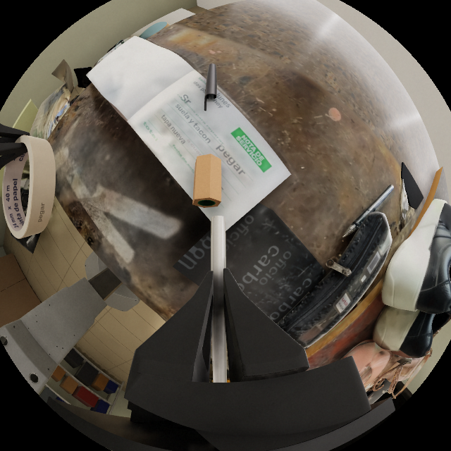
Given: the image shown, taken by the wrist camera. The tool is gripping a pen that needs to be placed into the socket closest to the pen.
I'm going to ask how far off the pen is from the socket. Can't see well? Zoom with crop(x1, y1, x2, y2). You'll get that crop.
crop(150, 180, 250, 280)
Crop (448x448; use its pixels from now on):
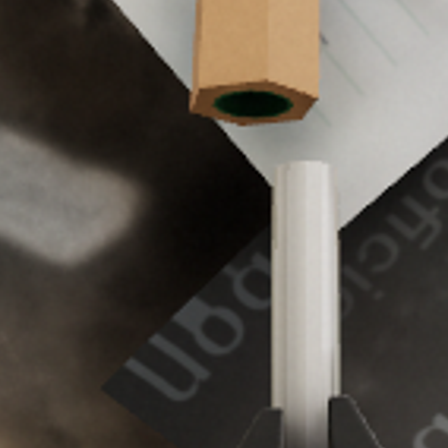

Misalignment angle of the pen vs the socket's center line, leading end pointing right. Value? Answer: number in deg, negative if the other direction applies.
0

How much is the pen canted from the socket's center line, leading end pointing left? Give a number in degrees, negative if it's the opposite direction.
0

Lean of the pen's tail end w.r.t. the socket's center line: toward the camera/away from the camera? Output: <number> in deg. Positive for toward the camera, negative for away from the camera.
0
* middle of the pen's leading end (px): (305, 170)
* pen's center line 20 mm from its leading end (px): (305, 297)
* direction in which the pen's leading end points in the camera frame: [-0.01, -0.97, 0.24]
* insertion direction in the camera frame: [-0.01, -0.97, 0.23]
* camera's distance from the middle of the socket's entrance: 12.4 cm
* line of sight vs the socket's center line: 69 degrees
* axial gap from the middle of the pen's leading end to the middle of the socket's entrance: 10.2 mm
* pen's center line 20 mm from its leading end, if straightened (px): (306, 297)
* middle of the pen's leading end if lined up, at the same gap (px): (252, 166)
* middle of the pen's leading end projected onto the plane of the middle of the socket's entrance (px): (305, 109)
